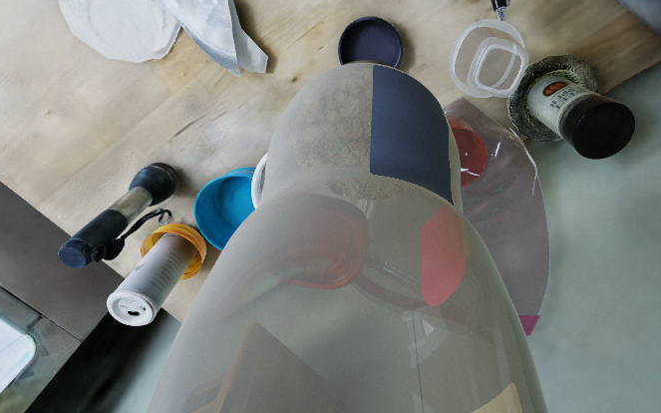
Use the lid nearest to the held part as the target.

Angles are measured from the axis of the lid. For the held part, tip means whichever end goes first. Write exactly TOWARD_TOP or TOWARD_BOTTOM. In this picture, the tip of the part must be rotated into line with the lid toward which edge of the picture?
TOWARD_BOTTOM

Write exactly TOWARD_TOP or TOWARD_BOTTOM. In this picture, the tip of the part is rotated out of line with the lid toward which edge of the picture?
TOWARD_TOP

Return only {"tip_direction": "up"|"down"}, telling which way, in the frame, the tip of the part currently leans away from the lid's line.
{"tip_direction": "up"}

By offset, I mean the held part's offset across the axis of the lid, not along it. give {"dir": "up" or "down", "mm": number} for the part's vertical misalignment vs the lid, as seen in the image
{"dir": "down", "mm": 4.8}
